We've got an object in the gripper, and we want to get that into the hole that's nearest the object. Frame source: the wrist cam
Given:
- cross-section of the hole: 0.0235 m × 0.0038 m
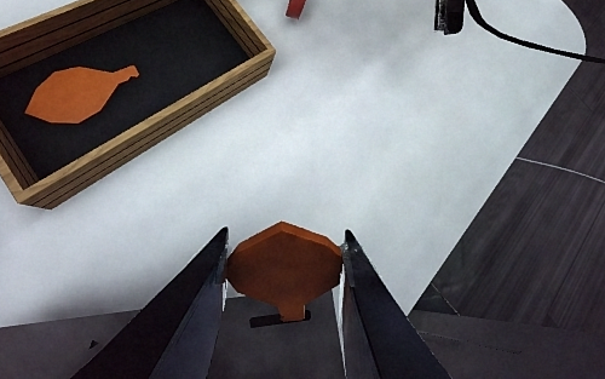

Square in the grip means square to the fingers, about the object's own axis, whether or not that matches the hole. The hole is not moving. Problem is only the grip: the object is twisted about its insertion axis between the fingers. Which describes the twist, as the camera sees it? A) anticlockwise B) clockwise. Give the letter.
A
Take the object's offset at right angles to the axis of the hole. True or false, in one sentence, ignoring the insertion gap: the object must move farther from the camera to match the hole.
True, it must move farther from the camera.
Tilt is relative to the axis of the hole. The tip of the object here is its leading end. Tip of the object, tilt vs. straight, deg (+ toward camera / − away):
-10°
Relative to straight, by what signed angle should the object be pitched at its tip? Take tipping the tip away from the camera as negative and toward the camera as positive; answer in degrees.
+10°
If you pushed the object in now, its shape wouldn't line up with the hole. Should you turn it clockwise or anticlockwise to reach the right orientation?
Turn it anticlockwise.
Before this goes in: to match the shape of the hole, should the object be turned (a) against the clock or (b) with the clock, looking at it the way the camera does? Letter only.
a
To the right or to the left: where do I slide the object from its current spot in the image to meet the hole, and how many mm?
To the left, 4.5 mm
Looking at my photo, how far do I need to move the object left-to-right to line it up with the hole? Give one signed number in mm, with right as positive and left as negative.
-4.5 mm
